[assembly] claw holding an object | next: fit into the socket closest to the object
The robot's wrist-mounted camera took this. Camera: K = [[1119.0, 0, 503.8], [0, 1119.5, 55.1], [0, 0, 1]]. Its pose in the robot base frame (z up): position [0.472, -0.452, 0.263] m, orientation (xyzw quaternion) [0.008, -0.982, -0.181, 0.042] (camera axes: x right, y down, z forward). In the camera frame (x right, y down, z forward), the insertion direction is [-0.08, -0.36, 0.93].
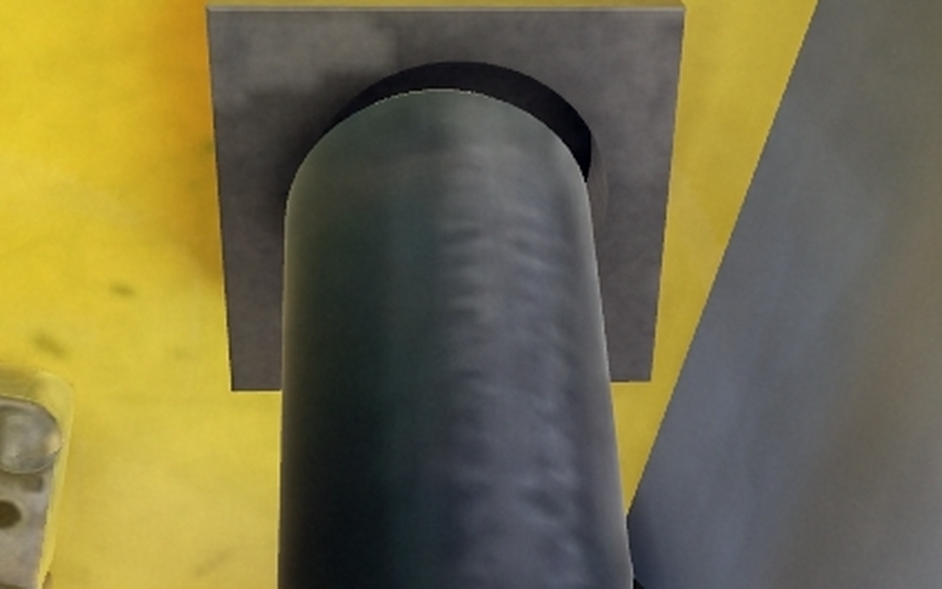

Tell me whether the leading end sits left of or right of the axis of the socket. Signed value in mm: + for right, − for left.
-4.6
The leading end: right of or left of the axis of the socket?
Left
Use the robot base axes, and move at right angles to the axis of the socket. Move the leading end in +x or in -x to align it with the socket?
-x
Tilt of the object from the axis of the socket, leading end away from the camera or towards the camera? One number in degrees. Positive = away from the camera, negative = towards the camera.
-5
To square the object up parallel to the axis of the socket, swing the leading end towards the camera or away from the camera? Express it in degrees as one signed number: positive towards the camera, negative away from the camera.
-5
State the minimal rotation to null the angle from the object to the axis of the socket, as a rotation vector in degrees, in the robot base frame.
[5, 0, 0]
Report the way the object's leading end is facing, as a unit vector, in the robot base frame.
[0.00, -0.09, -1.00]
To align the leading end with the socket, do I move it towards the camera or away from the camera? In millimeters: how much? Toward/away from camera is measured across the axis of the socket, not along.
Away, 0.5 mm
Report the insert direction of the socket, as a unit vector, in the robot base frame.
[0.00, 0.00, -1.00]
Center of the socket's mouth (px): [456, 204]
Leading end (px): [438, 213]
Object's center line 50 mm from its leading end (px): [445, 350]
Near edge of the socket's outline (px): [447, 61]
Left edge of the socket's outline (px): [301, 216]
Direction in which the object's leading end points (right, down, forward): [-0.08, -0.44, 0.90]
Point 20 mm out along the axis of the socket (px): [460, 245]
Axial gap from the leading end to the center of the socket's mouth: 4.9 mm
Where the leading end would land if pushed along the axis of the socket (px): [438, 204]
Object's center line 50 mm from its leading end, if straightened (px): [445, 332]
